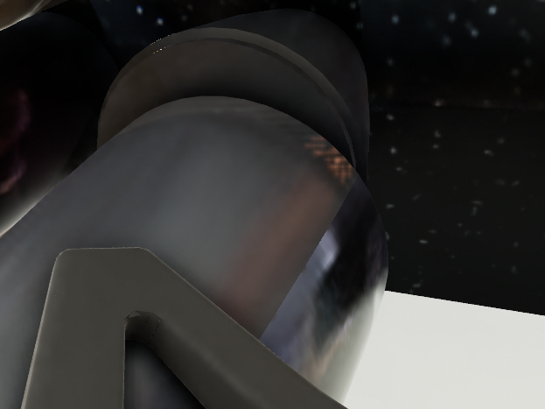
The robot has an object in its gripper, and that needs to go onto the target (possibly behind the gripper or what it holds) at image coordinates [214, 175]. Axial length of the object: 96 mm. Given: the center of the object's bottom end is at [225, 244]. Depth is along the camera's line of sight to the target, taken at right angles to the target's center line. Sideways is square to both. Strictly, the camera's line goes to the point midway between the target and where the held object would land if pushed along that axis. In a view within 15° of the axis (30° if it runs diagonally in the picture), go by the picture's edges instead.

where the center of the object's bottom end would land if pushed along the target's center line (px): [236, 227]
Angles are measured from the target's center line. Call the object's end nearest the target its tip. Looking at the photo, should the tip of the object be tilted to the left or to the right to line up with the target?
To the left.
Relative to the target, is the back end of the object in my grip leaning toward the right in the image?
No
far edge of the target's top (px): [157, 261]
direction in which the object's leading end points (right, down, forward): [0.43, -0.39, 0.82]
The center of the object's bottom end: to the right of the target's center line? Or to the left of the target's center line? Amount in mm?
right, 14 mm
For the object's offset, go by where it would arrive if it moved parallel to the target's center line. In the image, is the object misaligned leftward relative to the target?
No
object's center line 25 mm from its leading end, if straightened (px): [193, 296]
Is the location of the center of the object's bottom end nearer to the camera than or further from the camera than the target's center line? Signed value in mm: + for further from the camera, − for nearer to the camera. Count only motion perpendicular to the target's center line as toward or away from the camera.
10
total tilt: 2°
